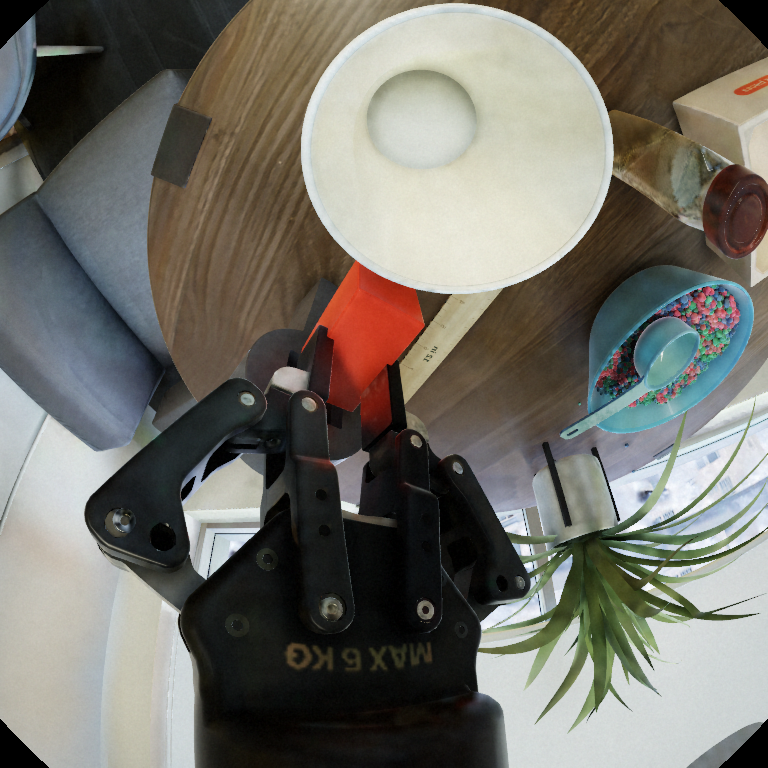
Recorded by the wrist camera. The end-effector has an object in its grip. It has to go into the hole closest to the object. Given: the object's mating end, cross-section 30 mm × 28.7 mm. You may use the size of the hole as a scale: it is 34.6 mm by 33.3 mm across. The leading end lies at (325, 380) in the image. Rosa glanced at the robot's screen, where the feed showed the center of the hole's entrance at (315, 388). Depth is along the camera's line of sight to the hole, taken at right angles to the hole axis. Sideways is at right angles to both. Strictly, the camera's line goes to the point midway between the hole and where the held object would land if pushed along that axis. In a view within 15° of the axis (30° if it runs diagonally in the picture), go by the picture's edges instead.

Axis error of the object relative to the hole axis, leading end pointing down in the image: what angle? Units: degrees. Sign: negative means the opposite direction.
+8
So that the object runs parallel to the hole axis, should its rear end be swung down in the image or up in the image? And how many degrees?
Down, 8°
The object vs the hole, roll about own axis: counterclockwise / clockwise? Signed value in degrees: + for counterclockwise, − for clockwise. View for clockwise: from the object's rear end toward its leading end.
-2
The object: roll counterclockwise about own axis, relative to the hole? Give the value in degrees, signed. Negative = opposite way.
-2
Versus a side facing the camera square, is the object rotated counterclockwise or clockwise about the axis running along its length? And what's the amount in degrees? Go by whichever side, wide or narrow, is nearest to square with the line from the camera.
Counterclockwise, 21°
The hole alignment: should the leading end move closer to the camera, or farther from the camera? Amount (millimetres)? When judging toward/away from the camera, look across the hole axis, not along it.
Closer, 0.3 mm
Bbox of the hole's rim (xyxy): [279, 349, 344, 429]
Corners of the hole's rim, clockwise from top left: (290, 349), (344, 378), (341, 429), (279, 401)
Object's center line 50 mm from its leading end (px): (385, 302)
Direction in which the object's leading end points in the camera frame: [-0.56, 0.61, 0.56]
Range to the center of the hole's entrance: 17.3 cm
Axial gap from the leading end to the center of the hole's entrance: 8.7 mm
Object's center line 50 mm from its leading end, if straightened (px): (398, 316)
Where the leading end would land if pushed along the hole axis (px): (315, 389)
